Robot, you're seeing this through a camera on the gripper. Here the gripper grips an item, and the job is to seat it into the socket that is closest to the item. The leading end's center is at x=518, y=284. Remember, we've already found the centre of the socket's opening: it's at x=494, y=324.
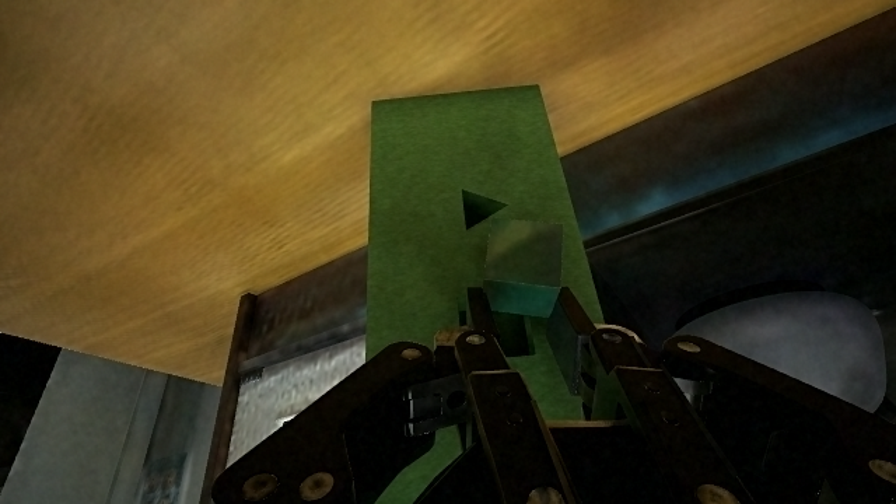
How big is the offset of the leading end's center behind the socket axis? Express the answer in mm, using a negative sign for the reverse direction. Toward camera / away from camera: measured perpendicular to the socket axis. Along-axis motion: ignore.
+13.2
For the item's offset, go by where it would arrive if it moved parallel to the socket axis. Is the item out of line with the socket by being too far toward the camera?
No
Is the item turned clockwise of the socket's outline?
Yes.
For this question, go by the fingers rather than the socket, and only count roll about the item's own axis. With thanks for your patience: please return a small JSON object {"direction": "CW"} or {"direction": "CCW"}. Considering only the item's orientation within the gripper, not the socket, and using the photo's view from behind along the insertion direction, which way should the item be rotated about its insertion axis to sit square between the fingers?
{"direction": "CCW"}
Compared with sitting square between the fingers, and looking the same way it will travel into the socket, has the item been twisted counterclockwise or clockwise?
clockwise
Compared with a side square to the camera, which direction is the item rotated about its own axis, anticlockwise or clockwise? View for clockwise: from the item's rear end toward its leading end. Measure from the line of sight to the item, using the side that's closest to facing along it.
Anticlockwise
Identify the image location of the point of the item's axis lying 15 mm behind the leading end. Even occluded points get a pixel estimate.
x=522, y=265
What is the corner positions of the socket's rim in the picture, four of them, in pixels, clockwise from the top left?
x=456, y=296, x=524, y=289, x=535, y=354, x=462, y=361
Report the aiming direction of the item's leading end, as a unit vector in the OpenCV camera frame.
[0.05, 0.51, 0.86]
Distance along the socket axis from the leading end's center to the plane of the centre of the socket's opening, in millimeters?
11.0 mm
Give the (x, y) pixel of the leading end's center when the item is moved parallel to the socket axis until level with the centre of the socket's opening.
x=516, y=296
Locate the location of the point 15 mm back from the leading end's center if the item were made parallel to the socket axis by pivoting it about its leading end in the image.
x=521, y=264
